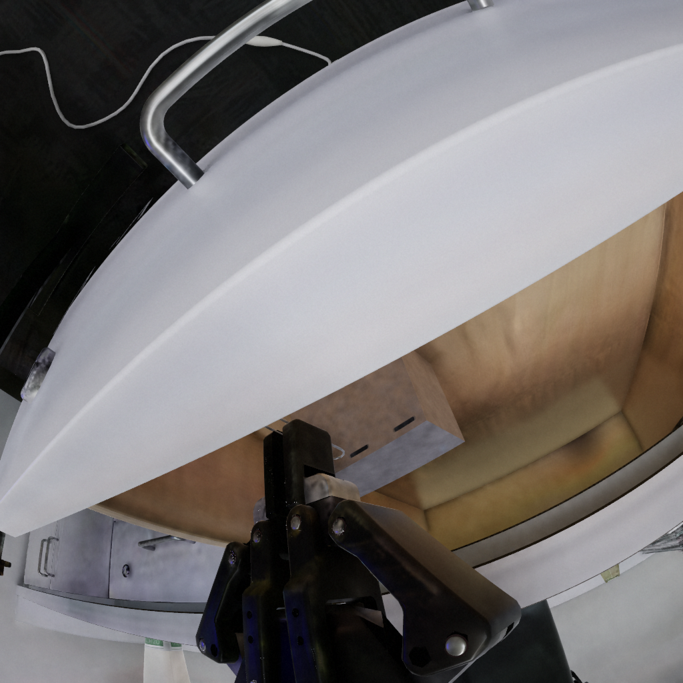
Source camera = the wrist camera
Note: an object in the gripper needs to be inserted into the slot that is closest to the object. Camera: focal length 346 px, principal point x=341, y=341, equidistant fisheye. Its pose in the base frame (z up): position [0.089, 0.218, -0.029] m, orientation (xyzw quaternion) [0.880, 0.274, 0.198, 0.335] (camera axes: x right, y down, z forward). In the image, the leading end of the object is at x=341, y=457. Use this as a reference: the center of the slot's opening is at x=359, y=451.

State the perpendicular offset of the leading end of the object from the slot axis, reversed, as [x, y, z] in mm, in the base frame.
[0.6, 3.6, -4.0]
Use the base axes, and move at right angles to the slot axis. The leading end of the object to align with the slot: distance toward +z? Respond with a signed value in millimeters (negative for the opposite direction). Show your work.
Move toward the bottom of the picture ≈ -5.4 mm, along [-0.10, -0.62, 0.78]
Move away from the viewer ≈ -0.3 mm, along [-0.12, -0.77, -0.63]
z: -5.4 × 0.78 + -0.3 × -0.63 = -4.0 mm
Final answer: -4.0
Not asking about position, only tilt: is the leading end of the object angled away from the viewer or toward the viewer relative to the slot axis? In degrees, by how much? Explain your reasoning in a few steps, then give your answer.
Leading end at x=341, y=457
30 mm back along its center line: x=293, y=434
If it were straight, that would be at x=293, y=441
The difference has a component of 2.6 px away from the viewer
At about 1.42 px/mm, that's 2.6 / 1.42 = 1.8 mm
Its back end leans asin(1.8 / 30) = 3° that way, so its leading end points toward the viewer
Final answer: toward, 3 deg
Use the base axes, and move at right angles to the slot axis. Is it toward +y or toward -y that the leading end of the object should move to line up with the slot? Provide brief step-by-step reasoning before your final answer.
Move toward the bottom of the picture ≈ -5.4 mm, along [-0.10, -0.62, 0.78]
Move away from the viewer ≈ -0.3 mm, along [-0.12, -0.77, -0.63]
y: -5.4 × -0.62 + -0.3 × -0.77 = 3.6 mm
Final answer: +y
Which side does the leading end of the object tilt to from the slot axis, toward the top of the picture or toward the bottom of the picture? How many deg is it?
down, 5 deg
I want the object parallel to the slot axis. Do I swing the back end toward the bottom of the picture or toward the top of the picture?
down
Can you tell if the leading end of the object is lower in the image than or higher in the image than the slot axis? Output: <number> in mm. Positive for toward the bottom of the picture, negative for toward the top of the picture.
5.4
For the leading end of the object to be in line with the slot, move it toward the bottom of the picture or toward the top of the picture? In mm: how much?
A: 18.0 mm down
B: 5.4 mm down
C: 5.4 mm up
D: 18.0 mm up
C
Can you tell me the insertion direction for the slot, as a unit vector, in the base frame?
[0.99, -0.15, 0.00]
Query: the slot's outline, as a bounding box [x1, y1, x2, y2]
[350, 444, 367, 457]
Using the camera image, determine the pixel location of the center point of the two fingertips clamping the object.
x=295, y=433
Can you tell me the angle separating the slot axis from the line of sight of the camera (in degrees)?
42 deg
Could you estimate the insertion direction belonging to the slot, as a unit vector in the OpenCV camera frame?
[0.67, 0.44, 0.60]
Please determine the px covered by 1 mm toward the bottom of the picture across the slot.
2.0
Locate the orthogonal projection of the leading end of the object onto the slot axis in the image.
x=345, y=446
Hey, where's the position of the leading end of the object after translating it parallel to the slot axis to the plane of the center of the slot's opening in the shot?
x=355, y=461
